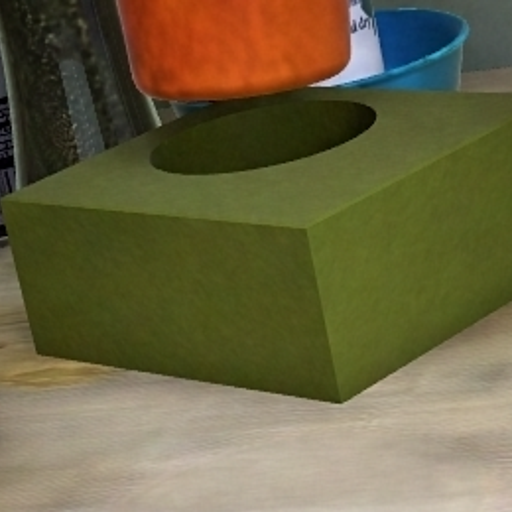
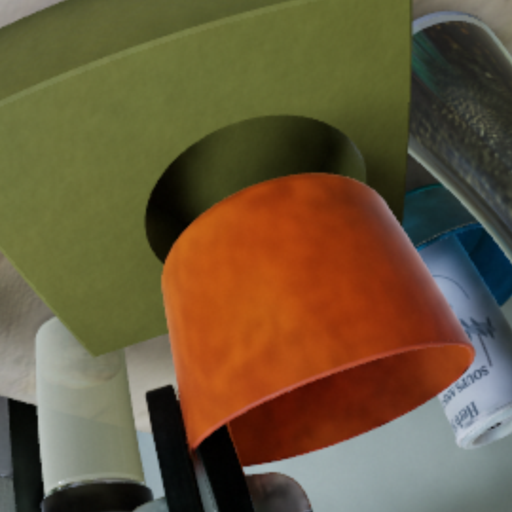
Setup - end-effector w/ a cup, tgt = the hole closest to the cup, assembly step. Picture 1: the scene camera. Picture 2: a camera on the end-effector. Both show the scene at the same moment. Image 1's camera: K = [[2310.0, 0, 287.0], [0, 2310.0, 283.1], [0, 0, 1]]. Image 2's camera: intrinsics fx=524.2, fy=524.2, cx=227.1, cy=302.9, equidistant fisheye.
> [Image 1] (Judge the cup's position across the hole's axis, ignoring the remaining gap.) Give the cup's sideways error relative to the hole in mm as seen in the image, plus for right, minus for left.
-2.1 mm
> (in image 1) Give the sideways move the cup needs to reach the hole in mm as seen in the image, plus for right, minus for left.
+2.1 mm
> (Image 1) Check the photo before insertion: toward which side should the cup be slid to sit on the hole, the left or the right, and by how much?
The right, 2.1 mm
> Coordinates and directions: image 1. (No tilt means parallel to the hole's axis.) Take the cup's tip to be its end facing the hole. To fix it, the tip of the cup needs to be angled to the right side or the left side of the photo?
It needs to be angled to the right side.
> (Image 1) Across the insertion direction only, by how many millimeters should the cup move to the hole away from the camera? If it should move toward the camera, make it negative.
+2.9 mm
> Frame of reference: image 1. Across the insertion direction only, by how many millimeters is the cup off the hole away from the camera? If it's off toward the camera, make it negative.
-2.9 mm
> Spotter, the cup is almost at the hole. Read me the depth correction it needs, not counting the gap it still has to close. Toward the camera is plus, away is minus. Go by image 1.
-2.9 mm
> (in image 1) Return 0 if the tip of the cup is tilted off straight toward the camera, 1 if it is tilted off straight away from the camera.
0
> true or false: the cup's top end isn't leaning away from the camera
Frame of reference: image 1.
false
